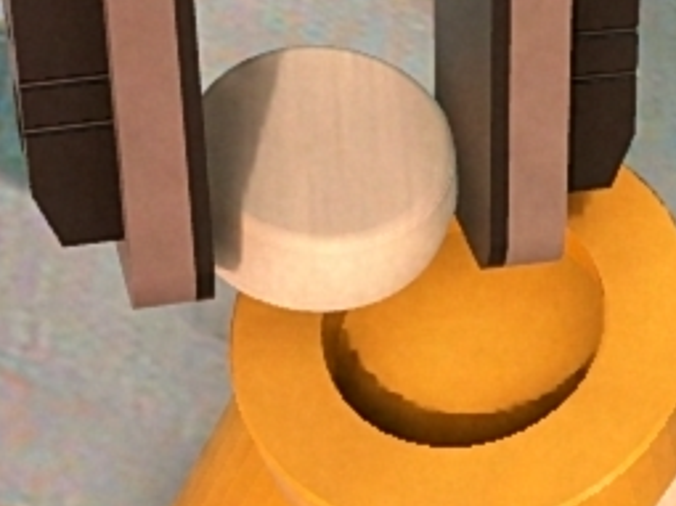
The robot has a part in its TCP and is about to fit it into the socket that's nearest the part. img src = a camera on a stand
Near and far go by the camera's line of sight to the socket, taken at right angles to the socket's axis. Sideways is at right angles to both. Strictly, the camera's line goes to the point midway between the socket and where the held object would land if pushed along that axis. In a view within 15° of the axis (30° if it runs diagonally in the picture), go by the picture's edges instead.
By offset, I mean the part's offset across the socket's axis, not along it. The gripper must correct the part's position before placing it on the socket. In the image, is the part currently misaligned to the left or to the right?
To the left
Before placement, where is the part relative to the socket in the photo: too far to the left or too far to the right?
It's too far to the left.
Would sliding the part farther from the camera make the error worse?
Yes
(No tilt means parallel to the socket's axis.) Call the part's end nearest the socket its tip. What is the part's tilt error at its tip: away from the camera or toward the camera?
The tip is off by 2° toward the camera.
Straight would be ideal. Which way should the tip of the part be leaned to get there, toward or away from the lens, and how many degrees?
Away from the lens, 2°
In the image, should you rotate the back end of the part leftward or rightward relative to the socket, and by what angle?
Leftward, 16°
